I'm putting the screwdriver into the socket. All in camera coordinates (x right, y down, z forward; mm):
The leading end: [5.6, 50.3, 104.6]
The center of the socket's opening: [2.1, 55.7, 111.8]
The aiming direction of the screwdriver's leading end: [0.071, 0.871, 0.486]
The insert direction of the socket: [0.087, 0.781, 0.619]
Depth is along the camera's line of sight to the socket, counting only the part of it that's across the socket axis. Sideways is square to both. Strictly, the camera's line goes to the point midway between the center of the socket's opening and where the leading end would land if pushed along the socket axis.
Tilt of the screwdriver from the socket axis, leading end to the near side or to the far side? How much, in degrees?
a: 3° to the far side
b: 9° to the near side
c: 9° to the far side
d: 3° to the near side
b
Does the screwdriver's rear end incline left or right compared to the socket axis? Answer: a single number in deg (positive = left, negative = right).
-2
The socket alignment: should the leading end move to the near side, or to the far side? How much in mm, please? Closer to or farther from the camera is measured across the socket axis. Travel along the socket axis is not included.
Far side, 2.8 mm
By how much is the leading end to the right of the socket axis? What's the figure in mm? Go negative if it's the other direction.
3.9
